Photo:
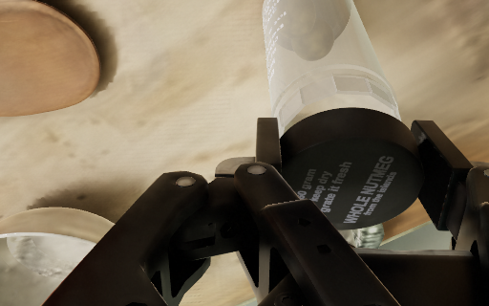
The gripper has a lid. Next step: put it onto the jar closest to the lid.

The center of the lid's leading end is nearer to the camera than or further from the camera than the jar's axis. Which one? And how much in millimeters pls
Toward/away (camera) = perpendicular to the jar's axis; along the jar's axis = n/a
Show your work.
Leading end at (343, 160), jar at (339, 142)
Gap along the axis ≈ 2.9 mm
Pushed straight on, it lands at (341, 154)
Its miss has a component of 12.5 px further from the camera
Scale that way ≈ 2.02 px/mm
Offset = 12.5 / 2.02 = 6.2 mm
Answer: Further, 6.2 mm

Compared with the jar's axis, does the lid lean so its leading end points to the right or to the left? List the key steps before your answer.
Leading end at (343, 160)
10 mm back along its center line: (346, 182)
If it were straight, that would be at (349, 180)
The difference has a component of 3.3 px to the left
At about 3.01 px/mm, that's 3.3 / 3.01 = 1.1 mm
Its rear end leans asin(1.1 / 10) = 6° that way, so its leading end points to the right
Answer: Right

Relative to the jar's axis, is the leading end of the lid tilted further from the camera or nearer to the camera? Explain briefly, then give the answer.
If it were straight, the lid would be seen about 46° from end-on
It's seen about 49° from end-on
Its rear end leans 49 - 46 = 3° further from the camera, so its leading end points nearer to the camera
Answer: Nearer

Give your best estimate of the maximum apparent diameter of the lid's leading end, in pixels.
145 px

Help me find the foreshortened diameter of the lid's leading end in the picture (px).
94 px
